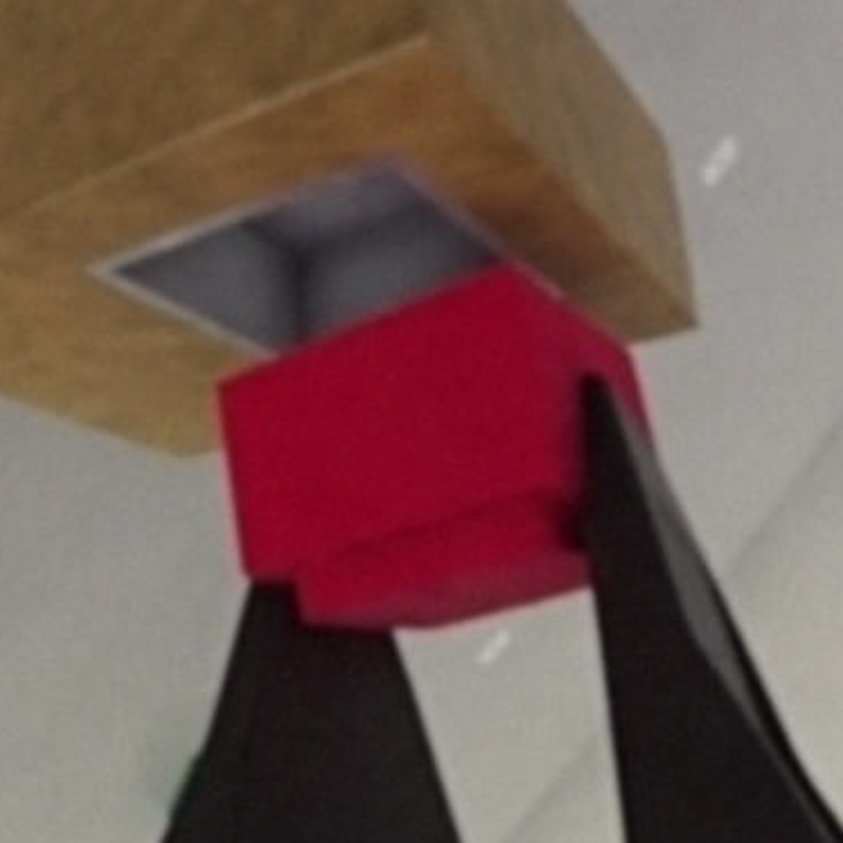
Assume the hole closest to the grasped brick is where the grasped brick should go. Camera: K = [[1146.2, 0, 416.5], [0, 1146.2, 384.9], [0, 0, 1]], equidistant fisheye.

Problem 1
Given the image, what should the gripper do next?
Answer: Swing the grasped brick's rear end 6.8 degrees left, pivoting on its leading end. Move the grasped brick 10.0 mm left and 1.0 mm toward the camera. Then push it straight in.
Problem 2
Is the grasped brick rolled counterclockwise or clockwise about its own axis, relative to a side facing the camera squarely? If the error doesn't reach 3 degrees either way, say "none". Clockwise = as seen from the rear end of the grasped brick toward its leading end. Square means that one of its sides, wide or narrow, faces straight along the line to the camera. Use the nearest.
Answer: counterclockwise
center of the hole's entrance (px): [333, 281]
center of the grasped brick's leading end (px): [436, 366]
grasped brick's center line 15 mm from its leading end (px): [465, 508]
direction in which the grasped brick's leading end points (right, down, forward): [-0.18, -0.92, 0.34]
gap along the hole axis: 9.5 mm
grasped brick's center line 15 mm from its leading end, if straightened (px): [447, 510]
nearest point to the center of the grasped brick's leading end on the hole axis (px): [337, 368]
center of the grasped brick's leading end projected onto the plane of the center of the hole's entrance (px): [429, 280]
